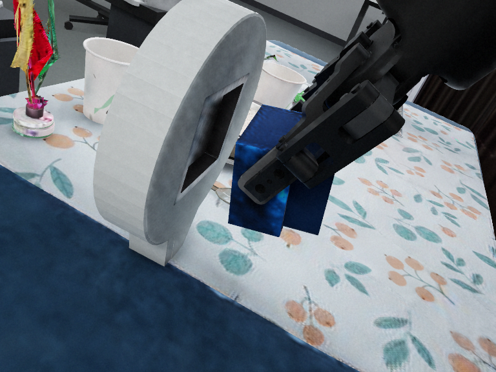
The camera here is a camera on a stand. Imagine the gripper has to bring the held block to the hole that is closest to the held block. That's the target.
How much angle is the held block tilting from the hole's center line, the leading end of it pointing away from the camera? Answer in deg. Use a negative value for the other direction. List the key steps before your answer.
If it were straight, the held block would be seen about 81° from end-on
It's seen about 79° from end-on
Its back end leans 81 - 79 = 2° nearer to the camera, so its leading end points further from the camera
Final answer: 2

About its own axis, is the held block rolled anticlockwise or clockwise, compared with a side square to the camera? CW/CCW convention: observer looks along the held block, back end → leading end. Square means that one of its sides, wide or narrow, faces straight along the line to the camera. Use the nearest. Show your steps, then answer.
Across its leading end, its midline runs from [241, 198] to [250, 121]
Square to the camera, that would run from [235, 206] to [256, 117]
So it's rolled about 32° anticlockwise
Final answer: Anticlockwise

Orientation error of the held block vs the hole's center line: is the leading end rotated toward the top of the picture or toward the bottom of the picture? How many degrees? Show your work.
Leading end at [245, 162]
50 mm back along its center line: [316, 179]
If it were straight, that would be at [311, 193]
The difference has a component of 15.2 px toward the top of the picture
At about 1.48 px/mm, that's 15.2 / 1.48 = 10.3 mm
Its back end leans asin(10.3 / 50) = 12° that way, so its leading end points toward the bottom of the picture
Final answer: 12° down

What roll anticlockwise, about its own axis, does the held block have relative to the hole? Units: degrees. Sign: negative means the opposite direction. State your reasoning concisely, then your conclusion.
Across its leading end, its midline runs from [241, 198] to [250, 121]
Matched to the hole, that would run from [240, 200] to [252, 119]
So it's rolled about 6° anticlockwise
Final answer: 6

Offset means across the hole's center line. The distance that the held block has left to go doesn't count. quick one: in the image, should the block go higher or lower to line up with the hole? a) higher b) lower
a

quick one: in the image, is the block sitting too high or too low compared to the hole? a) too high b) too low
b

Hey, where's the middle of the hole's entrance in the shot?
[213, 136]

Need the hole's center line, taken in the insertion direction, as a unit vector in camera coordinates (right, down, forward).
[-0.89, -0.44, 0.12]

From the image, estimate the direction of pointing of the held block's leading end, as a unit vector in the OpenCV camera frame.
[-0.95, -0.24, 0.18]

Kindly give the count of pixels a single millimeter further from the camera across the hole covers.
0.4

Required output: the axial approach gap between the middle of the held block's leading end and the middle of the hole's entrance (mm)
27.0

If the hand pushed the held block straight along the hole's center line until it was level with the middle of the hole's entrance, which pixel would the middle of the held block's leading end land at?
[211, 145]
